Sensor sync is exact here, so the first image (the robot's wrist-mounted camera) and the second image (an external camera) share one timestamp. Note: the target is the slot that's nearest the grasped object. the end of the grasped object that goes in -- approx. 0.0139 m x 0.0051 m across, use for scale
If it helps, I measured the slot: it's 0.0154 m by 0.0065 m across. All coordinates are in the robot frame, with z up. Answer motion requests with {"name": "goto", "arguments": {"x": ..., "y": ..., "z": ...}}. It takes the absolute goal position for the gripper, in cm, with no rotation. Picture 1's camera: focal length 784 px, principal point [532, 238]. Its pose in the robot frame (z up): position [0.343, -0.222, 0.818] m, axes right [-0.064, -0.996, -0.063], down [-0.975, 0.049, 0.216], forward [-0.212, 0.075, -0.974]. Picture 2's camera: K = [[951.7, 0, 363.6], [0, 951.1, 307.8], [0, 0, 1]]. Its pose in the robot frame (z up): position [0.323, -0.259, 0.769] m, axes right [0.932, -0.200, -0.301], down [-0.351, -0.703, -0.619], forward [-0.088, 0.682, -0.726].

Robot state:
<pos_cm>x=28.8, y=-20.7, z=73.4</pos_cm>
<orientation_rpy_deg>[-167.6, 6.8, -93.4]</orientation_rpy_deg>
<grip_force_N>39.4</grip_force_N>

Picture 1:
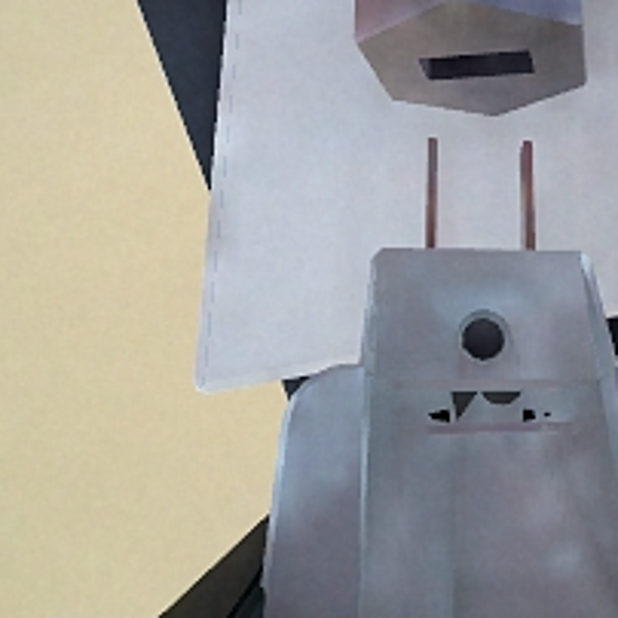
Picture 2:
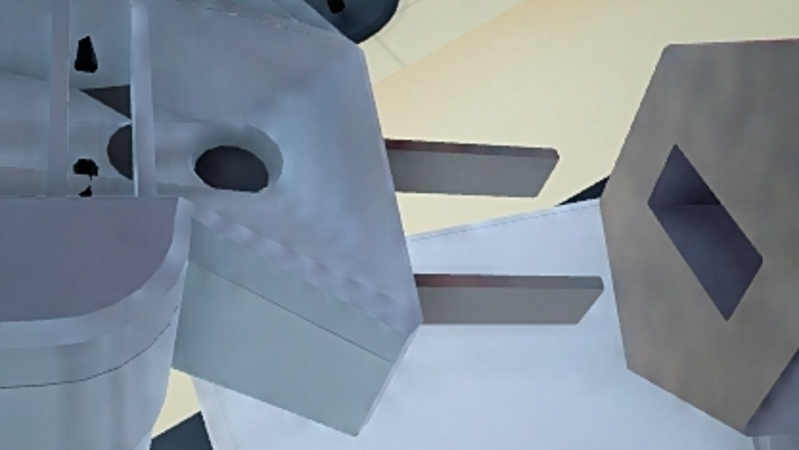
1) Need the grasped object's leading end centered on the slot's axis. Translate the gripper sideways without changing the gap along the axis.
{"name": "goto", "arguments": {"x": 28.8, "y": -20.7, "z": 73.5}}
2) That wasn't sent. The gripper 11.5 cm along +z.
{"name": "goto", "arguments": {"x": 28.8, "y": -20.7, "z": 84.9}}
